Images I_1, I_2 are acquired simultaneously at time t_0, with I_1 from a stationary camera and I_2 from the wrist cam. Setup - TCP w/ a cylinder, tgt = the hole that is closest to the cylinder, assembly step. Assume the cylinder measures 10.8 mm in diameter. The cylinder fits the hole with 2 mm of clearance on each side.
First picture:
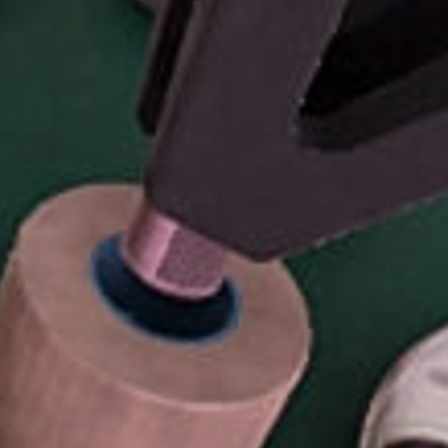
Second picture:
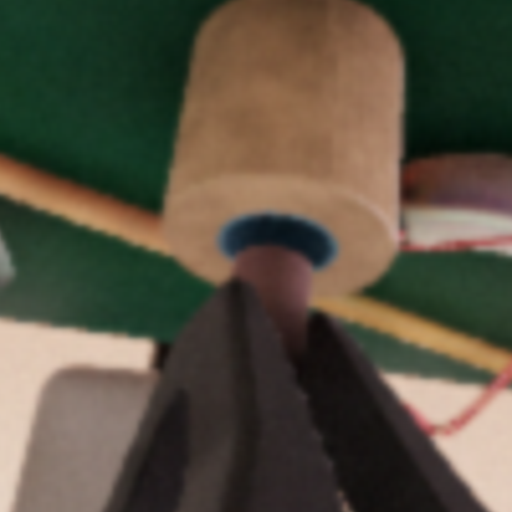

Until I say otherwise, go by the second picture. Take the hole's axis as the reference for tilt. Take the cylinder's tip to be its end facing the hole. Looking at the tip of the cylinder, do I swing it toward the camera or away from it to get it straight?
Toward
